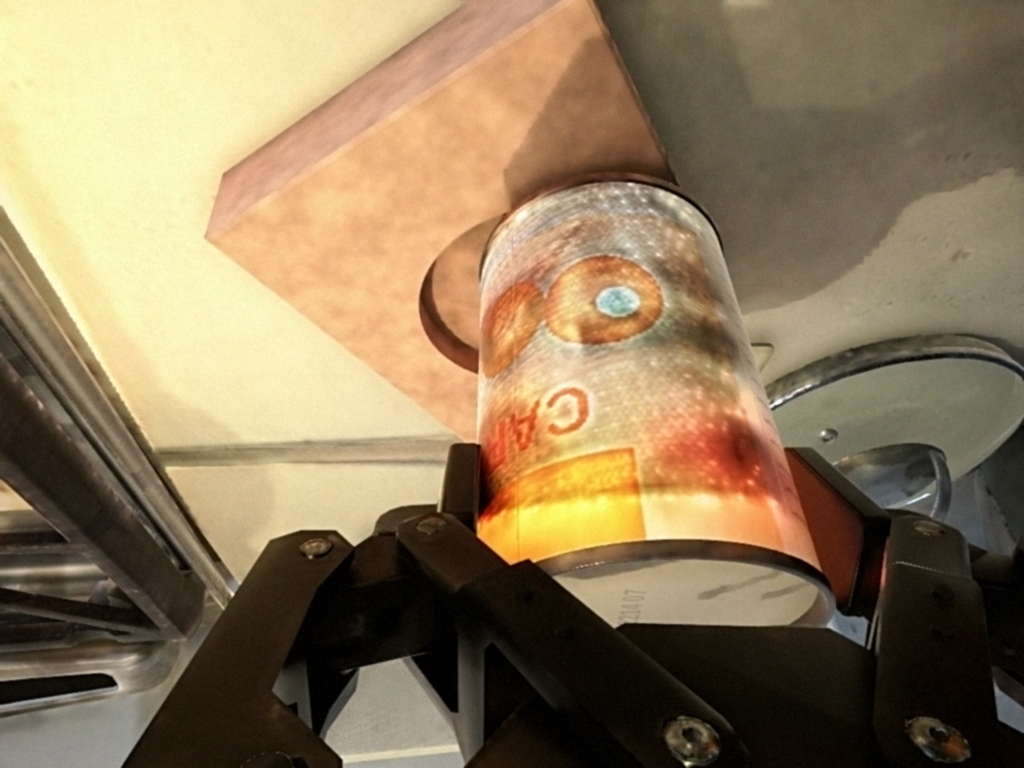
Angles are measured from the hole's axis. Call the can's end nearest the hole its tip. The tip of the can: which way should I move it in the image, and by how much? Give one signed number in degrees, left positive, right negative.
5.0°

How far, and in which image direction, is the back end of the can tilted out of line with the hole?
5.0° to the left

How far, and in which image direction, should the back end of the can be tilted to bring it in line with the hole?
5.0° to the right

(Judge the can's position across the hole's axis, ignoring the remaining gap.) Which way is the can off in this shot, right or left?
It's off to the right.

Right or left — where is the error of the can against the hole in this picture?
Right

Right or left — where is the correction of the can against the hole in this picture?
Left

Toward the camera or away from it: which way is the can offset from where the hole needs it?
Toward

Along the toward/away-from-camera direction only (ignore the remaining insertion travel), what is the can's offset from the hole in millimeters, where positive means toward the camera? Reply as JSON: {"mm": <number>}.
{"mm": 11.6}
